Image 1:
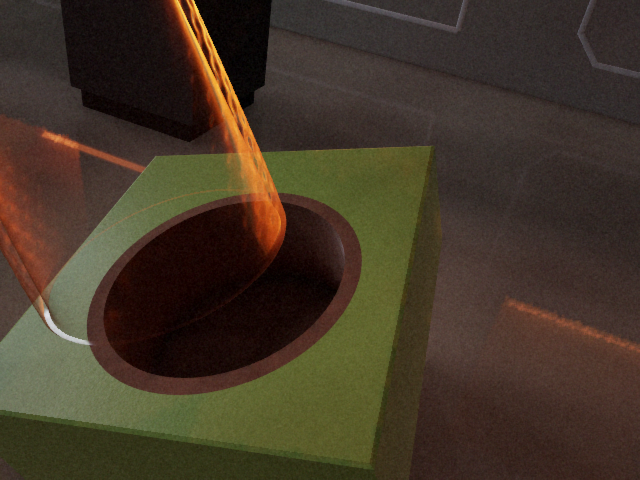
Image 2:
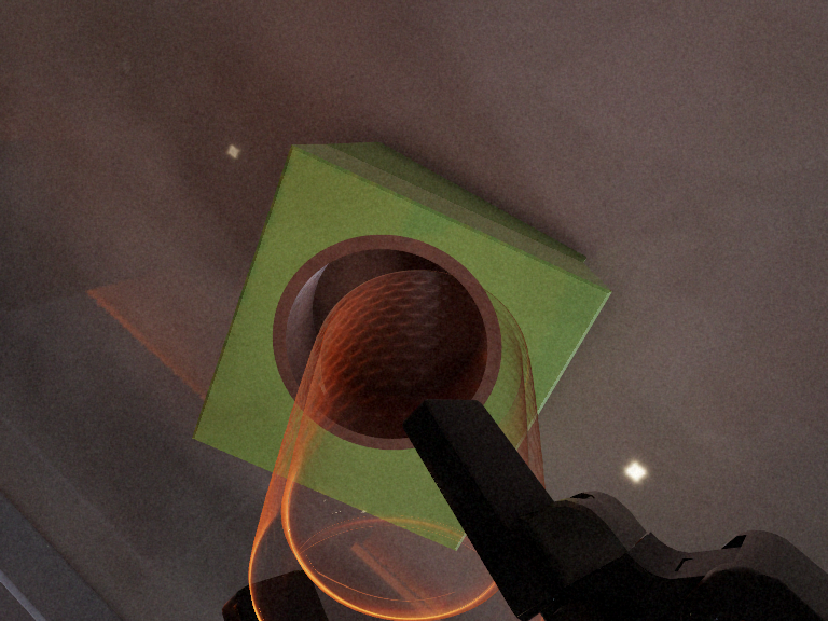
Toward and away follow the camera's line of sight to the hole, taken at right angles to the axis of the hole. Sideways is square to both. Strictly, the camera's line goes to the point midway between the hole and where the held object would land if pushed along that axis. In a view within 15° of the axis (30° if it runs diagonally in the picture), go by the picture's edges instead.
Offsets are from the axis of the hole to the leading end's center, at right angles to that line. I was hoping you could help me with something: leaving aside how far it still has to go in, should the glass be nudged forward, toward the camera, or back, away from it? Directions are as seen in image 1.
forward
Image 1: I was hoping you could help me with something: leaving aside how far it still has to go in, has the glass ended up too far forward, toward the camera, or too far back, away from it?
back
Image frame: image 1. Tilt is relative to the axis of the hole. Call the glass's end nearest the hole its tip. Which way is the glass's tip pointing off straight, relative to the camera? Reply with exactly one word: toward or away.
toward
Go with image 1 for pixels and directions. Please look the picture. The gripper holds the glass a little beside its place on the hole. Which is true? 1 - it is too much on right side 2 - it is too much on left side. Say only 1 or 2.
2
